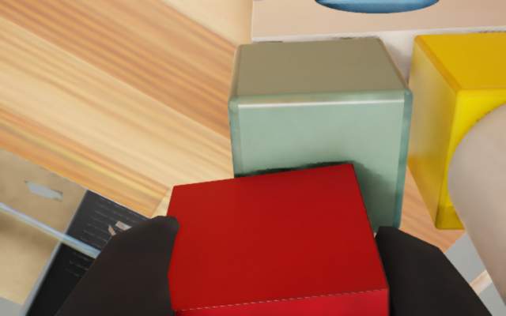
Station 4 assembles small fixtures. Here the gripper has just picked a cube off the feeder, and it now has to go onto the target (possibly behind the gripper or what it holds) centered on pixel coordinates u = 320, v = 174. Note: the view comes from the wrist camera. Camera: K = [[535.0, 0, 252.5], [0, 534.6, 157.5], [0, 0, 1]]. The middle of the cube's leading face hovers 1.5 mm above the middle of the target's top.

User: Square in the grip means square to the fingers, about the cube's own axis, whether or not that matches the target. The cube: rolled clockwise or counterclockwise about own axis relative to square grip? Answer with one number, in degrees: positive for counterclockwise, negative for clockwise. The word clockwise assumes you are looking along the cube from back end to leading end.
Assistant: 11
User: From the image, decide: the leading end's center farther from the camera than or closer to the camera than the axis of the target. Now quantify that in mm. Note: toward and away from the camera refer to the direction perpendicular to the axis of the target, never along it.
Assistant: 12 mm farther
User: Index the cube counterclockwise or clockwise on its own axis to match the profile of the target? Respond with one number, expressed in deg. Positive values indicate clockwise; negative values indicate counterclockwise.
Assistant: 6
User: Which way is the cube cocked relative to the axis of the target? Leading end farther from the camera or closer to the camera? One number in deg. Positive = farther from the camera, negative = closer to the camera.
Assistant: 0
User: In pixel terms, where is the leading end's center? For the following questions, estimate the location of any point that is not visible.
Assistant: x=272, y=238
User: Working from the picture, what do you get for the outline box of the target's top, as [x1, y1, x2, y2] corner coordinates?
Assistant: [227, 94, 417, 241]
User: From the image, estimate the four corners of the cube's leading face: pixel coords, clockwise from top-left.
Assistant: x=172, y=185, x=352, y=162, x=361, y=285, x=205, y=301
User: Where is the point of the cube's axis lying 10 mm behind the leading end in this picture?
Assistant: x=274, y=277
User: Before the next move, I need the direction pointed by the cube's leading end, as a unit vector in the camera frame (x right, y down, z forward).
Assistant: [0.01, -0.52, 0.85]
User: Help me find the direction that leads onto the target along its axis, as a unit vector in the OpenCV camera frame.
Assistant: [0.02, -0.52, 0.86]
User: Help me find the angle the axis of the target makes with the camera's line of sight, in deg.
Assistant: 33
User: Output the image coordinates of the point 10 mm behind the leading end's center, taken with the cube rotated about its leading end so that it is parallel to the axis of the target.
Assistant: x=273, y=276
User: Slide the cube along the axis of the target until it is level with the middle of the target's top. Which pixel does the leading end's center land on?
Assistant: x=272, y=232
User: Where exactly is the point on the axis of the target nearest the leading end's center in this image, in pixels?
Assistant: x=321, y=179
